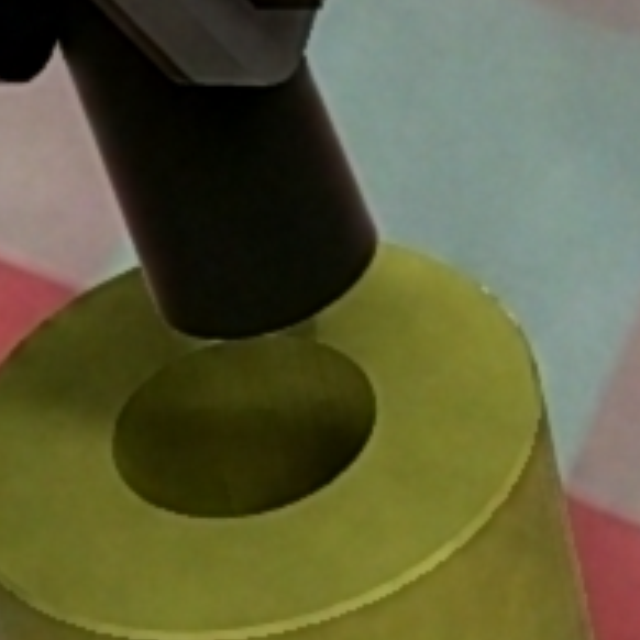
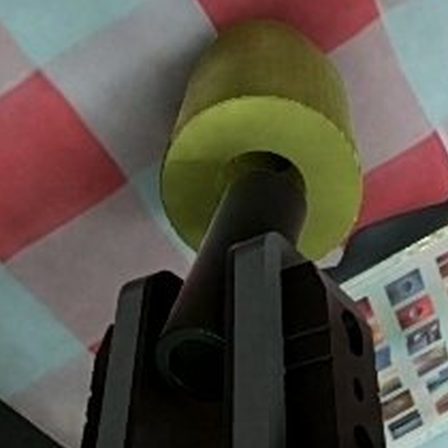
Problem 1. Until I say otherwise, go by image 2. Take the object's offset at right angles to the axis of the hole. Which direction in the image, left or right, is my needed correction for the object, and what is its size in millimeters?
Left, 1 mm

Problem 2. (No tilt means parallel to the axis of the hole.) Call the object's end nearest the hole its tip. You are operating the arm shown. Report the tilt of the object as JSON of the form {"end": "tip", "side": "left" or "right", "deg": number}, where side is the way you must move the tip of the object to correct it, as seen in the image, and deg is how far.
{"end": "tip", "side": "left", "deg": 10}

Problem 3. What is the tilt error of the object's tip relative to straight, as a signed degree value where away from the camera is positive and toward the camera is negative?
-3°

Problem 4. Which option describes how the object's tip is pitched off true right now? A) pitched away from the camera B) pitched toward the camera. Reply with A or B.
B

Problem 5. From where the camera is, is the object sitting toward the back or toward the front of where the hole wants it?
front
